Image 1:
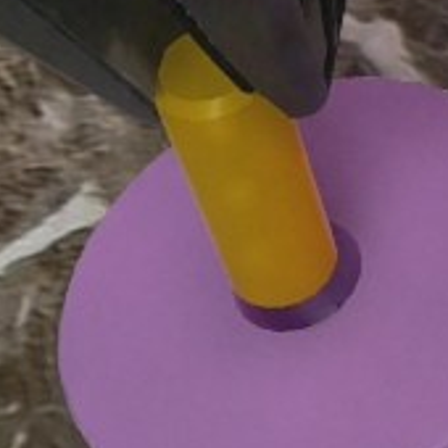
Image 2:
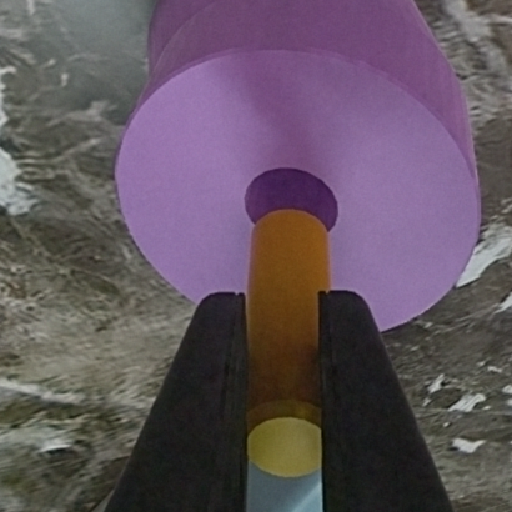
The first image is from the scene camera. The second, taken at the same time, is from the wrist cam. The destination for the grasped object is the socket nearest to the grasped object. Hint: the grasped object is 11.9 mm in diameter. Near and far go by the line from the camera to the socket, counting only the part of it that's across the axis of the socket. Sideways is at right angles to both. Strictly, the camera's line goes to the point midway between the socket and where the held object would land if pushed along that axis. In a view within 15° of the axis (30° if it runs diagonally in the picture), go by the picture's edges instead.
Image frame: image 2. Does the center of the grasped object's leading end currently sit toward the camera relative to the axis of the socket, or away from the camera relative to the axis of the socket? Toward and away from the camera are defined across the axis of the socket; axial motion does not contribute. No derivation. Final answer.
Away
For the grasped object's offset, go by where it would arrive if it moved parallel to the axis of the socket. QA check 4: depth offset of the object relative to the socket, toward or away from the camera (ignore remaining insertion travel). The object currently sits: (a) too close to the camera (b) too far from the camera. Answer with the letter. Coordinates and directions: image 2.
b
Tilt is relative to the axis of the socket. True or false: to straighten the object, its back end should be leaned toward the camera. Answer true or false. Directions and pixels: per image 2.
false
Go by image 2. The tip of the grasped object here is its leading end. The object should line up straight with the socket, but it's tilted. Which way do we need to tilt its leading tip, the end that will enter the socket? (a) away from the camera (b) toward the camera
b
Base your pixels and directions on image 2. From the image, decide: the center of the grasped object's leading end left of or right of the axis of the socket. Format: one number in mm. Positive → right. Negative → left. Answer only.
+0.5
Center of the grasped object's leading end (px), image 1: [284, 267]
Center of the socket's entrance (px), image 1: [297, 274]
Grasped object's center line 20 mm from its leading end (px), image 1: [239, 146]
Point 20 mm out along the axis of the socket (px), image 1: [231, 160]
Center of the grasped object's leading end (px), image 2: [289, 234]
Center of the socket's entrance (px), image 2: [290, 206]
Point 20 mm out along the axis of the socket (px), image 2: [272, 316]
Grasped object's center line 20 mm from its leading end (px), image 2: [288, 352]
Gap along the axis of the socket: 3.9 mm
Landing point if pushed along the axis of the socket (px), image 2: [292, 215]
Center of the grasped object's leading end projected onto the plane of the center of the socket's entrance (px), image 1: [296, 288]
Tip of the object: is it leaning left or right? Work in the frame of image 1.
Left.
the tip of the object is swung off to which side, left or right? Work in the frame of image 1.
left
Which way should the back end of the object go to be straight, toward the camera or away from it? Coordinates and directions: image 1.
Away from the camera, by 3°.
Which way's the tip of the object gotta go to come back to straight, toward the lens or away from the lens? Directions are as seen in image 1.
Toward
